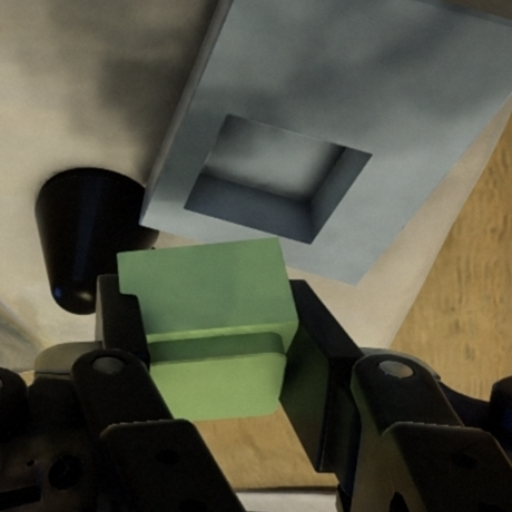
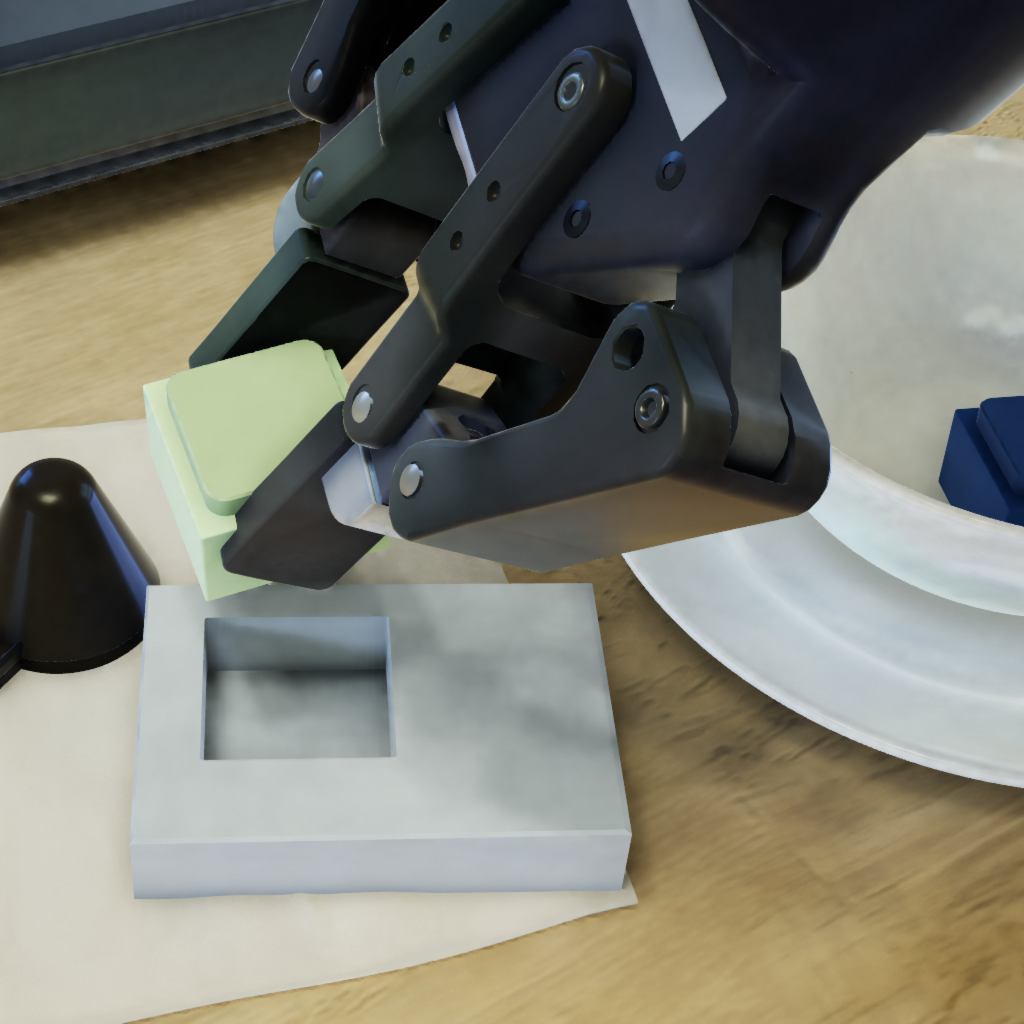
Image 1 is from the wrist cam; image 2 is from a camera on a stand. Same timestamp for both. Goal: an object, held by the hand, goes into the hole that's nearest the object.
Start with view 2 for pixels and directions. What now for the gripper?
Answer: Tilt the object's back end 13 degrees to the far side, pivoting on its leading end. Twist it 18 degrees clockwise, as seen from its back end. Move the object 5.1 mm right and 13.5 mm to the near side. Then guide it straight in.

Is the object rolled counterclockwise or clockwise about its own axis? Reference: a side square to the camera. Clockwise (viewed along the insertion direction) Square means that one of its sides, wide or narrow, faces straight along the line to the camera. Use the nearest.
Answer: Counterclockwise

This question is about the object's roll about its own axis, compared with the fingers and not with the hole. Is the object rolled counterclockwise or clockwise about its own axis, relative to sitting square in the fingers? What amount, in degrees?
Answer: Counterclockwise, 9 degrees
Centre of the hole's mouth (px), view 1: (271, 183)
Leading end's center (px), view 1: (197, 287)
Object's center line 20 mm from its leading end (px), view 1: (210, 373)
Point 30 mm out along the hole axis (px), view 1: (267, 283)
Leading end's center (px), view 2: (268, 499)
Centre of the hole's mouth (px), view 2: (298, 685)
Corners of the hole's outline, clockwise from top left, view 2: (204, 617), (389, 616), (396, 757), (199, 760)
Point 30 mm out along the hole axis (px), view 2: (298, 564)
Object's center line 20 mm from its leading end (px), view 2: (265, 431)
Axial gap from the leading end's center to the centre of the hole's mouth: 32.2 mm
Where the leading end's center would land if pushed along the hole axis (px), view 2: (269, 629)
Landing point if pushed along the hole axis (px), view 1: (209, 181)

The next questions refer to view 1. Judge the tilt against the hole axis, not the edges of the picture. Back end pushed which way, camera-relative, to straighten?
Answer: Toward the camera.

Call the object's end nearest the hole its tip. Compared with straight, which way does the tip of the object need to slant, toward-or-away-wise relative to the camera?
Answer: Away from the camera
